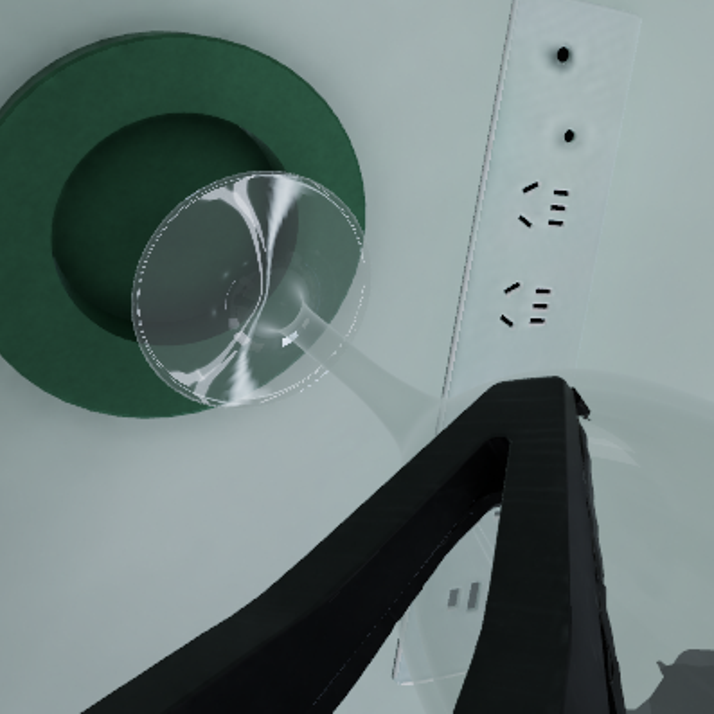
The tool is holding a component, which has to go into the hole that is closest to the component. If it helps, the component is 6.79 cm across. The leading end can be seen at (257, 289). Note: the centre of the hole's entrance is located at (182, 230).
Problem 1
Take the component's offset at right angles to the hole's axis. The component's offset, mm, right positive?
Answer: 14 mm
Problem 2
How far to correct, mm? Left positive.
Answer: 14 mm
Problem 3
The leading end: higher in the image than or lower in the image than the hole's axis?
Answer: lower
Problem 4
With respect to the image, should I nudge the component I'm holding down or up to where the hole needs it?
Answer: up
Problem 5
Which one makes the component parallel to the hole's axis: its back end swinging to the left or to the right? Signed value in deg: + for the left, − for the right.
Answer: +3
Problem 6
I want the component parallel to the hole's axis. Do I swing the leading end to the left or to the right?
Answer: right
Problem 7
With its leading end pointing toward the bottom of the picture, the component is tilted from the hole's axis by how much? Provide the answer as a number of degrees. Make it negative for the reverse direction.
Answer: +1
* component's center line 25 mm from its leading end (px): (287, 314)
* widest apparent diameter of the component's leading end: 251 px
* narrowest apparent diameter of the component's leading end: 221 px
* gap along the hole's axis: 37 mm
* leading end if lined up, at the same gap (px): (206, 261)
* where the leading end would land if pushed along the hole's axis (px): (228, 256)
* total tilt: 3 degrees
